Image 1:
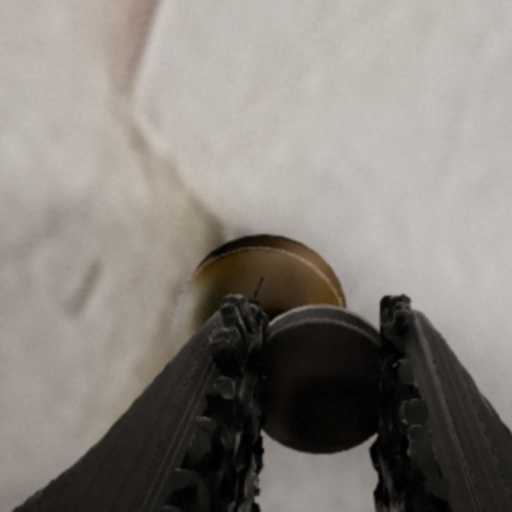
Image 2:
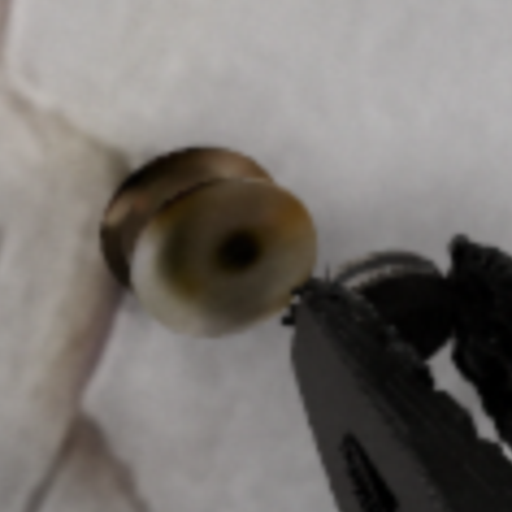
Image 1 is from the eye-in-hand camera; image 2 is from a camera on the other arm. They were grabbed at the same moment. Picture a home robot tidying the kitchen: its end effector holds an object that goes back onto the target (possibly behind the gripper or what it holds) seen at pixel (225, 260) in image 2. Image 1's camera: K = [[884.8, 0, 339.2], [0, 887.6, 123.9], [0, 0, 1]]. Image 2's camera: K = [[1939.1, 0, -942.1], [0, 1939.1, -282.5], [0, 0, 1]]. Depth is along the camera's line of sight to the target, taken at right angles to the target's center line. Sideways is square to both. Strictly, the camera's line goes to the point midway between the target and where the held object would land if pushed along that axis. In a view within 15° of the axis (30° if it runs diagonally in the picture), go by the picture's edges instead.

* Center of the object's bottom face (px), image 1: (321, 369)
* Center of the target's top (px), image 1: (259, 335)
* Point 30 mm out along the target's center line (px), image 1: (231, 439)
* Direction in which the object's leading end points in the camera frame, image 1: [0.01, -0.28, 0.96]
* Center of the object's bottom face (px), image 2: (369, 302)
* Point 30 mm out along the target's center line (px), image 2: (377, 408)
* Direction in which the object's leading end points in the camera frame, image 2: [-0.05, -0.45, 0.89]
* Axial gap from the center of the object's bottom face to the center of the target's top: 16 mm
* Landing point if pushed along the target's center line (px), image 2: (291, 231)
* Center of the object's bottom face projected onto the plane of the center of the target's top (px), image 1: (323, 325)
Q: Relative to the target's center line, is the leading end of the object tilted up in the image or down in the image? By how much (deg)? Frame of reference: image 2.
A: 5° up
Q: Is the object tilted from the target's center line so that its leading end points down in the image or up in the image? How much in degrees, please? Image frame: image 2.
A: 5° up
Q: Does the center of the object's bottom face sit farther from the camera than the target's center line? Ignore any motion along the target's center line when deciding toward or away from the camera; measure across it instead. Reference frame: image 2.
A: Yes
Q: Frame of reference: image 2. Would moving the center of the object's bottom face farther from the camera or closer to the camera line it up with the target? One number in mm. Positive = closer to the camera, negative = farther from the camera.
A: 3
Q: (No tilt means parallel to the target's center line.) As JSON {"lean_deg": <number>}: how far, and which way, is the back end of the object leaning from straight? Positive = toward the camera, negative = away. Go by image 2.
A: {"lean_deg": -9}
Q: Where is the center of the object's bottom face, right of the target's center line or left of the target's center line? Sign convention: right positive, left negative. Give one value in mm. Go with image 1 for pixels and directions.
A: 8
